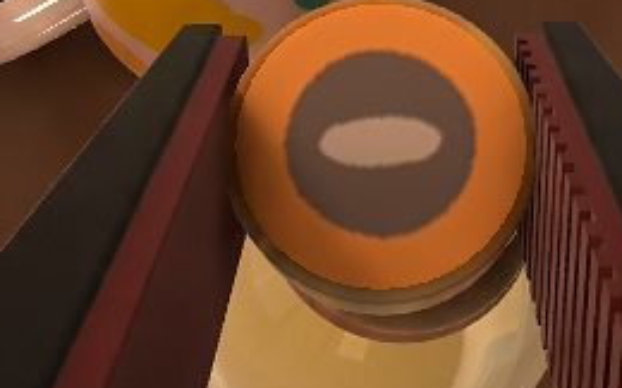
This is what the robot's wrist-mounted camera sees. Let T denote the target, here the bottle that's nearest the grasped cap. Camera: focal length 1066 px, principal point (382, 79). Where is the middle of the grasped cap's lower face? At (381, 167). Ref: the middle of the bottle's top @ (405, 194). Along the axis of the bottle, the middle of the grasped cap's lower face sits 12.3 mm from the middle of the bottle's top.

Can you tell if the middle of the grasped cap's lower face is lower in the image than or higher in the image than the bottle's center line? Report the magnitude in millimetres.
0 mm

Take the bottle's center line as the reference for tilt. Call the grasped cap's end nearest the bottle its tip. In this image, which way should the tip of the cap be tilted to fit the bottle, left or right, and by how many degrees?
Left, 6 degrees

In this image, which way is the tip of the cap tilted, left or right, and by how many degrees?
Right, 6 degrees

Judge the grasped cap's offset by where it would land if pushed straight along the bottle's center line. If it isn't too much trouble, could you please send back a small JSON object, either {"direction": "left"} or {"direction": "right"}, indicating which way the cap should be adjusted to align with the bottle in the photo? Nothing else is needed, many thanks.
{"direction": "right"}

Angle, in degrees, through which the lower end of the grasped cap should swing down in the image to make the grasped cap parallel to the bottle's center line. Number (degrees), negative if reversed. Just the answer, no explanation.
4

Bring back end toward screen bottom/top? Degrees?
Toward screen top, 4°

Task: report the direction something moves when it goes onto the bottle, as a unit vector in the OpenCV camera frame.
[-0.09, 0.33, 0.94]

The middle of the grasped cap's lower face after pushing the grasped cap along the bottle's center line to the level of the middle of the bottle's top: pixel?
(372, 192)

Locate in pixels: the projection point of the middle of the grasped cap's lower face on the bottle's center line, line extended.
(418, 169)

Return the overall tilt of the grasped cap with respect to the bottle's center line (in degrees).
7 deg
